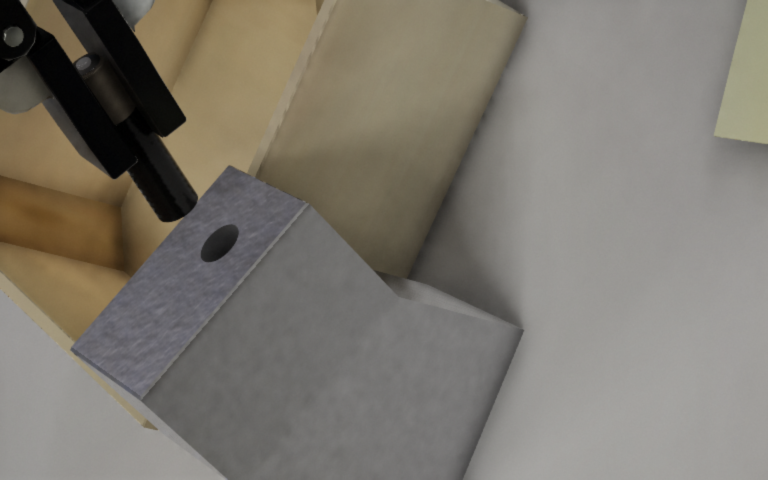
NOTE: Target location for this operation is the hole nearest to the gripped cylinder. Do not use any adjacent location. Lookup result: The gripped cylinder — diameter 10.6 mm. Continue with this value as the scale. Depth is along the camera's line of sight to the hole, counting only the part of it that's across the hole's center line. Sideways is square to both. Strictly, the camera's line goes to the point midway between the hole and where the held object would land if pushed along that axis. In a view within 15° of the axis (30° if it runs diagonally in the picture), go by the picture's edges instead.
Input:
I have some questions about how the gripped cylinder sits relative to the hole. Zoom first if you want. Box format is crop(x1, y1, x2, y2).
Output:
crop(70, 70, 300, 300)
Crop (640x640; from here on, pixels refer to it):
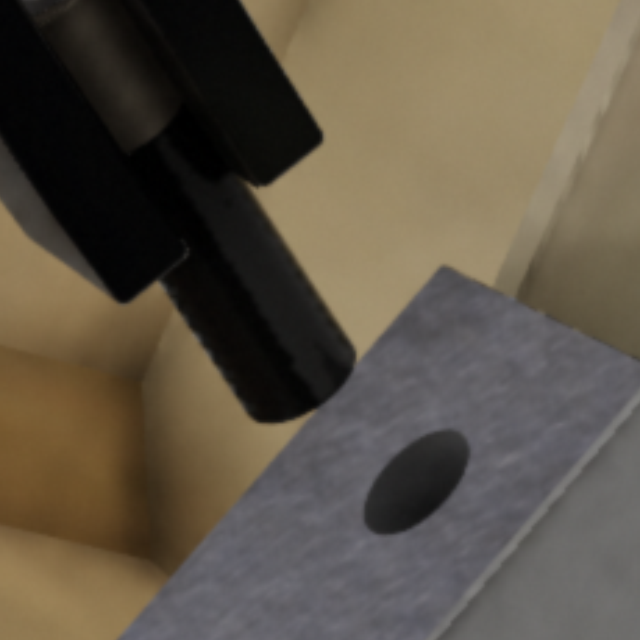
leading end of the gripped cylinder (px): (302, 382)
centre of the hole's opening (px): (416, 482)
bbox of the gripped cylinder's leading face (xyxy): [246, 338, 358, 426]
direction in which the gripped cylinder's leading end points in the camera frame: [0.43, 0.72, 0.55]
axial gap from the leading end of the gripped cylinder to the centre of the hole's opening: 12.8 mm
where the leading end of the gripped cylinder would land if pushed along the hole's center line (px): (396, 475)
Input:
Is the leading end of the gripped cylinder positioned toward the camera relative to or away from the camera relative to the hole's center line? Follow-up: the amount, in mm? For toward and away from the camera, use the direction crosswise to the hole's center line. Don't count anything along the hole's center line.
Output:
3.2 mm away
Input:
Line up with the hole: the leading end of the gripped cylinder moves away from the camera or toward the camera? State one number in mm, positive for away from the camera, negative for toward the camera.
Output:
-3.2
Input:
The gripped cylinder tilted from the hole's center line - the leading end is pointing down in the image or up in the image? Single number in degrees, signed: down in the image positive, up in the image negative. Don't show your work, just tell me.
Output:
10
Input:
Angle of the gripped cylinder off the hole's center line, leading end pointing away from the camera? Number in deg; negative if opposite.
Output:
1
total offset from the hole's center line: 3.3 mm
